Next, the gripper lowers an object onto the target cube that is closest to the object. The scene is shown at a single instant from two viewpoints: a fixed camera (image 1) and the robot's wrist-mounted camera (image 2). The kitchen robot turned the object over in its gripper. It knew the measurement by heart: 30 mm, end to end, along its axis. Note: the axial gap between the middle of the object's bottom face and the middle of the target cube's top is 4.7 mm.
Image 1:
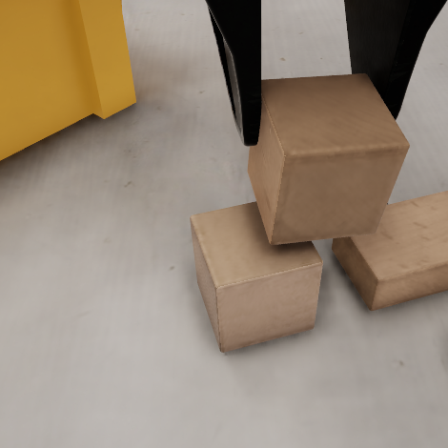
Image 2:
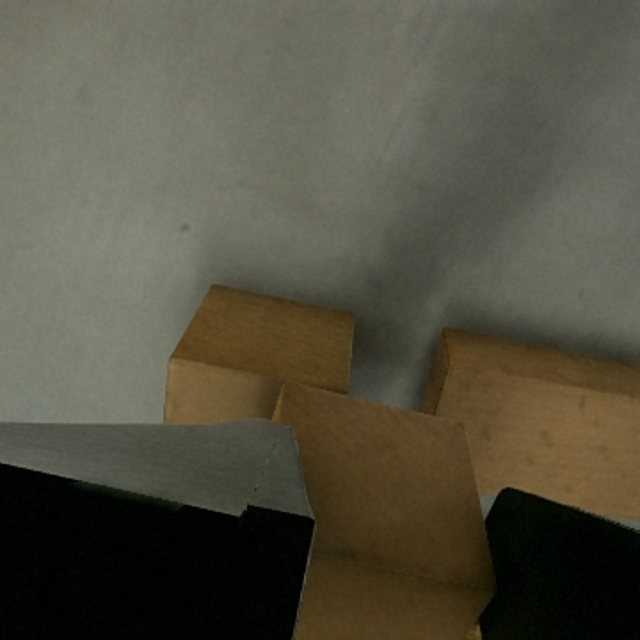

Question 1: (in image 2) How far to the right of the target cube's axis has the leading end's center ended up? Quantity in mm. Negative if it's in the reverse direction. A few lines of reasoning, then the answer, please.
Leading end at (349, 464), target cube at (247, 446)
Gap along the axis ≈ 4.7 mm
Pushed straight on, it lands at (351, 447)
Its miss has a component of 102.4 px right
Scale that way ≈ 5.77 px/mm
Offset = 102.4 / 5.77 = 17.7 mm
=> 17.7
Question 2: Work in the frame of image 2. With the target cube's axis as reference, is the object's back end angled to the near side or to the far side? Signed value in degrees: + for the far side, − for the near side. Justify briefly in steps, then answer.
Leading end at (349, 464)
30 mm back along its center line: (347, 637)
If it were straight, that would be at (338, 622)
The difference has a component of 15.5 px to the far side
At about 5.29 px/mm, that's 15.5 / 5.29 = 2.9 mm
Its back end leans asin(2.9 / 30) = 6° that way, so its leading end points to the near side
=> 6
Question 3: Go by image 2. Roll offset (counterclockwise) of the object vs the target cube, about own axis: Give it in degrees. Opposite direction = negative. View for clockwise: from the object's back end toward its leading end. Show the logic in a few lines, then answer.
Across its leading end, its midline runs from (262, 446) to (432, 482)
Matched to the target cube, that would run from (261, 452) to (435, 477)
So it's rolled about 5° clockwise
=> -5
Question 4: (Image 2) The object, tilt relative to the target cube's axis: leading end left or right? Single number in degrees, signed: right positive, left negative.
-3
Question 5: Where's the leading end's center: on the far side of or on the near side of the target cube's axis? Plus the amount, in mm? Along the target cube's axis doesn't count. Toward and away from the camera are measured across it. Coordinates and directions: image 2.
Near side, 3.6 mm
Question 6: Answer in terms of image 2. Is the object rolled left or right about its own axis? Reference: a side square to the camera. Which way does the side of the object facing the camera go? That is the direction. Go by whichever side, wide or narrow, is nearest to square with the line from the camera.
Right
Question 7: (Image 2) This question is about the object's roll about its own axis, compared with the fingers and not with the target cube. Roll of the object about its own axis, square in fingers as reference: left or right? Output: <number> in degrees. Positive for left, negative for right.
-1
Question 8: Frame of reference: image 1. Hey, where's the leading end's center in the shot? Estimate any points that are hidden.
(308, 201)
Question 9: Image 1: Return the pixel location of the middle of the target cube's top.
(253, 236)
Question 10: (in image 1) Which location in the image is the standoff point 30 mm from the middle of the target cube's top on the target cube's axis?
(253, 144)
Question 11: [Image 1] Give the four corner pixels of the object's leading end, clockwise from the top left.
(246, 171), (342, 162), (376, 235), (269, 247)
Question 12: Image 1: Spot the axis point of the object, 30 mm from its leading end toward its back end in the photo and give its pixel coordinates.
(329, 110)
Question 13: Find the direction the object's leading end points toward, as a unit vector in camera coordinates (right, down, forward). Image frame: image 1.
[-0.05, 0.61, 0.79]
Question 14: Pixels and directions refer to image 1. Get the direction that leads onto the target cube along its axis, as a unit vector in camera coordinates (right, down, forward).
[0.03, 0.67, 0.74]
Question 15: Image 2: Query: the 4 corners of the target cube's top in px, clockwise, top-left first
(166, 357), (349, 392), (317, 523), (154, 494)
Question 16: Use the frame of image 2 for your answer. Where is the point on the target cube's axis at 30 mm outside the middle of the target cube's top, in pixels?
(204, 589)
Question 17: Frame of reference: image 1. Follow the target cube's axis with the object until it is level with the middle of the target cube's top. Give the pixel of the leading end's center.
(307, 214)
